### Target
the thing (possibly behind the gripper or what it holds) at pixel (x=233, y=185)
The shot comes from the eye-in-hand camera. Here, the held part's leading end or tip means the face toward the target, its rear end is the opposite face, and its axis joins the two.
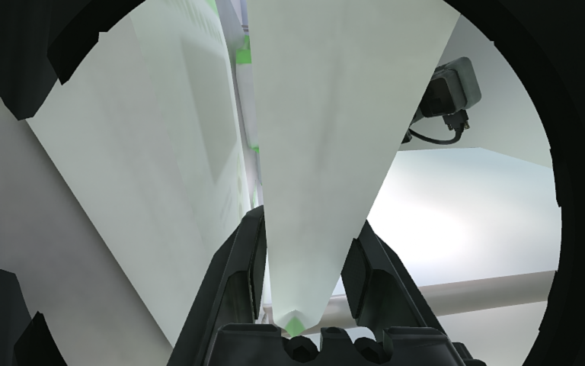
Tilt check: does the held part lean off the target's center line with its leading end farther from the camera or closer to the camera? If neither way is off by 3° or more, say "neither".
Farther

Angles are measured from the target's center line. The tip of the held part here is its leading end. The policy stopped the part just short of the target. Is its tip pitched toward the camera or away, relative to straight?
Its tip is pitched away from the camera.

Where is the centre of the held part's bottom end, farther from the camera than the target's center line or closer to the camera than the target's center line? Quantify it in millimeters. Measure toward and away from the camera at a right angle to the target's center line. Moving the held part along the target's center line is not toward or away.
Hard to tell from this view: somewhere between 21.0 mm closer and 6.0 mm closer. I'd look again from closer, or from another side.

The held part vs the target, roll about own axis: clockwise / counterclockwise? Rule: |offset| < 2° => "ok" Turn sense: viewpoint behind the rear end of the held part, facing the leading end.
Counterclockwise

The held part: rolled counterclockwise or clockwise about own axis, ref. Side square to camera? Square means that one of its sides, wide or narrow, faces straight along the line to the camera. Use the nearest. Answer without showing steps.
Counterclockwise

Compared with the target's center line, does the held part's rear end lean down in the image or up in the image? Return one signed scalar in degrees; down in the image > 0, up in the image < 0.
6

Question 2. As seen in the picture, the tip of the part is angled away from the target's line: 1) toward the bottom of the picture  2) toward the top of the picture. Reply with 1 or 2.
2
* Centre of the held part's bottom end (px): [277, 163]
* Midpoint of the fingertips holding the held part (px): [301, 210]
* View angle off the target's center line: 79°
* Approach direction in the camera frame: [-0.99, 0.07, -0.10]
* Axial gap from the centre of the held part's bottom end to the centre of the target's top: 31.8 mm
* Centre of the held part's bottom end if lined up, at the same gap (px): [278, 182]
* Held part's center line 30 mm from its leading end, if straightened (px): [321, 160]
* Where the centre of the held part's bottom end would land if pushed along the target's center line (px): [228, 165]
